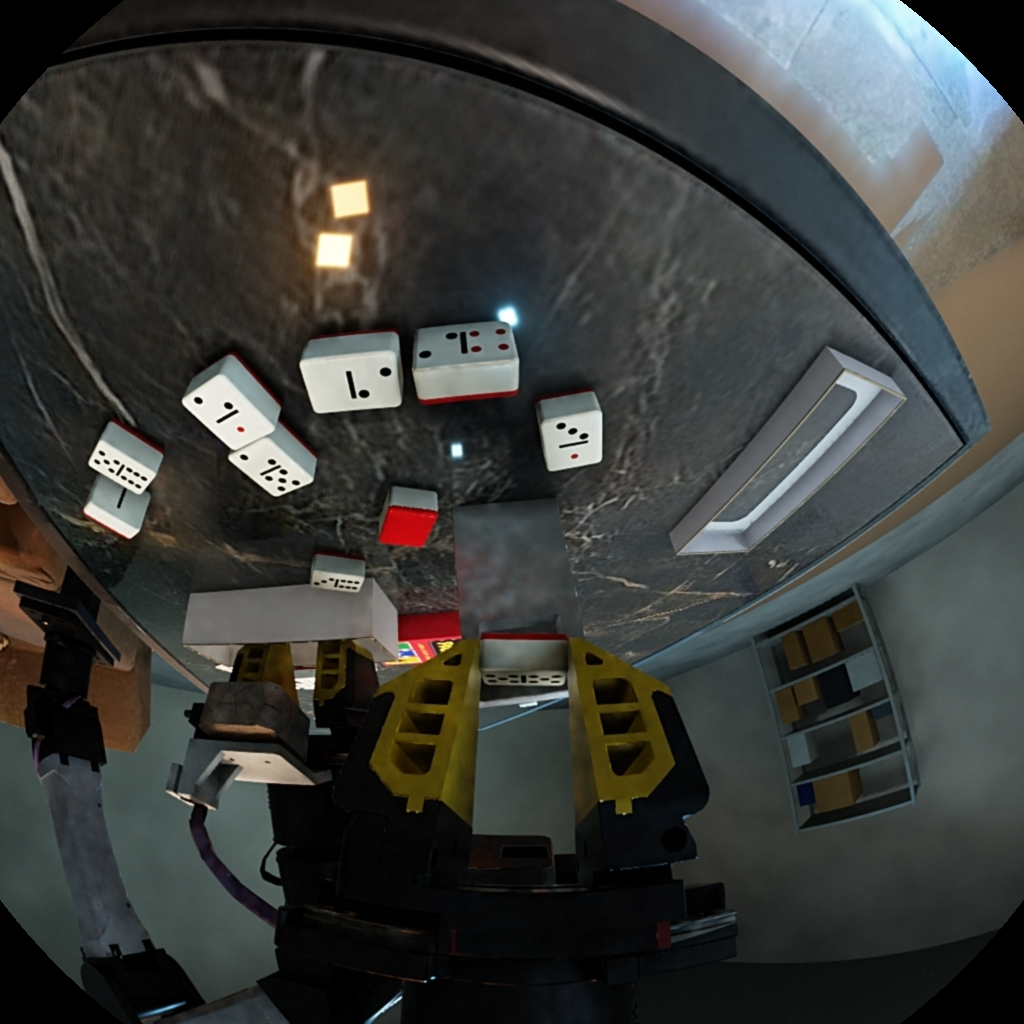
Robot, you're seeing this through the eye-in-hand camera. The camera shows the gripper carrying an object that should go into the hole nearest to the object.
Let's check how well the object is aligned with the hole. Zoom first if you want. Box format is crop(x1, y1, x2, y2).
crop(430, 570, 640, 780)
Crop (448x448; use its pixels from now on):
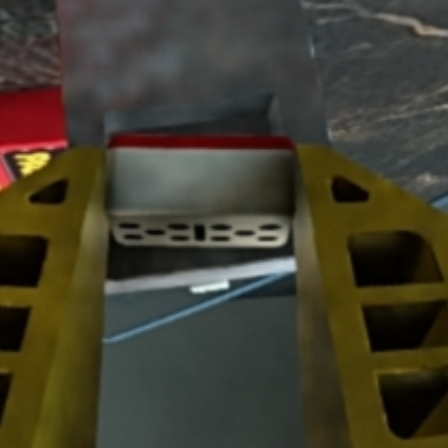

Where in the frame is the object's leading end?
[201, 210]

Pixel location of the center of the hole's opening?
[196, 146]

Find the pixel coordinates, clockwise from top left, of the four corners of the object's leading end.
[120, 173], [284, 174], [285, 247], [116, 245]

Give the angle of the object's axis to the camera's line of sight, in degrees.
15 degrees

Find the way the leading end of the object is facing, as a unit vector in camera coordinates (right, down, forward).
[0.04, 0.58, 0.82]

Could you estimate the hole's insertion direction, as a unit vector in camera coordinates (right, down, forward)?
[-0.03, 0.55, 0.84]

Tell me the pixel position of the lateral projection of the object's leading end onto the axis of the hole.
[199, 130]

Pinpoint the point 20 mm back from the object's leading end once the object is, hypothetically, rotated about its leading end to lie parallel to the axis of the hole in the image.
[209, 182]

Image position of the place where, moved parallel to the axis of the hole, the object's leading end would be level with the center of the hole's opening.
[198, 223]

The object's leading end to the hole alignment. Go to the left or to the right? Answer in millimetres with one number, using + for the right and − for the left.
0

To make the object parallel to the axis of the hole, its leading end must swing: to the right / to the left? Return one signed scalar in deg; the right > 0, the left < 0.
-4

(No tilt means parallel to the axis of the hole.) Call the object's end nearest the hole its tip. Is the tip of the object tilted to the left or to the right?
The tip is tilted to the right.

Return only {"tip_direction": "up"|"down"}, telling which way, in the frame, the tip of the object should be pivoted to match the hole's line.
{"tip_direction": "up"}

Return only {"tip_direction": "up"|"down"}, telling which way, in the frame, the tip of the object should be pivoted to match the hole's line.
{"tip_direction": "up"}

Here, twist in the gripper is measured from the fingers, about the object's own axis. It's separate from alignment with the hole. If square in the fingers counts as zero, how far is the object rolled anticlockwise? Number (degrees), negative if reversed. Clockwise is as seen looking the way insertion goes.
-1

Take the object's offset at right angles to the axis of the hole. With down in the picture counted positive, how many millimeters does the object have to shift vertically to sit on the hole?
-15 mm

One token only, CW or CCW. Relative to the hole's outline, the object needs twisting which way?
CCW
